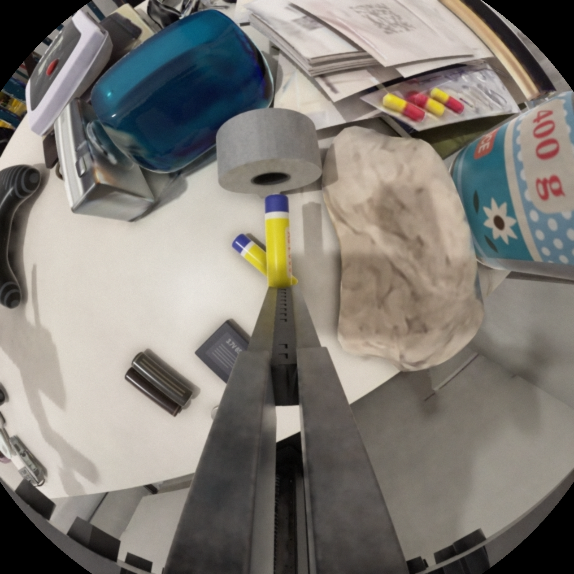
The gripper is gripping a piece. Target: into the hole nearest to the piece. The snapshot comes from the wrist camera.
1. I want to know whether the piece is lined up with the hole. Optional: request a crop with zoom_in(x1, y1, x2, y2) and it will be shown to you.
zoom_in(180, 130, 330, 280)
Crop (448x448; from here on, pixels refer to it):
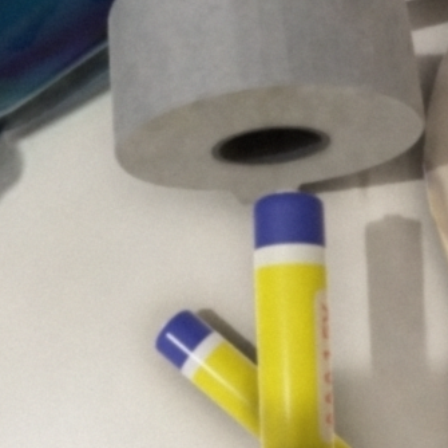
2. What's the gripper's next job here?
Swing the piece's rear end 4 degrees to the right, pivoting on its leading end. Move the piece 5.3 mm away from the viewer. Then slide it straight in.
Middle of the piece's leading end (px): [288, 191]
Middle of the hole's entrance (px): [270, 147]
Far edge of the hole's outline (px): [272, 162]
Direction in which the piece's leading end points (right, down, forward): [-0.04, -0.99, -0.11]
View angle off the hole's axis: 71 degrees
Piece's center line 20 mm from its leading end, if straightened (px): [303, 327]
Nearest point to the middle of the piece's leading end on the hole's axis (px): [276, 202]
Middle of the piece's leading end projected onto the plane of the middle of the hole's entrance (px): [281, 134]
